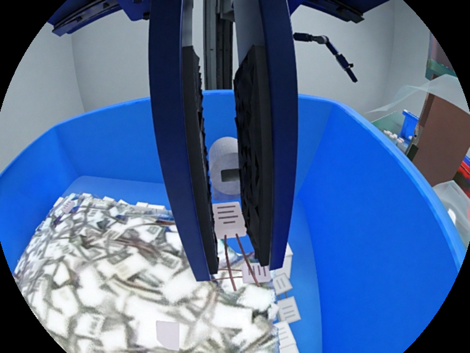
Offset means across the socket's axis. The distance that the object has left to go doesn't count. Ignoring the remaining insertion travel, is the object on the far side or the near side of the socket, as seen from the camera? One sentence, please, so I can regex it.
It is on the far side.
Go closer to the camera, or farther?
Closer.
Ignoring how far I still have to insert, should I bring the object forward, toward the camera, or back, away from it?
I should bring it forward.
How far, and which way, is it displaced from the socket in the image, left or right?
7.0 mm left
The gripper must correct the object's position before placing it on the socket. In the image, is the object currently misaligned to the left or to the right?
To the left
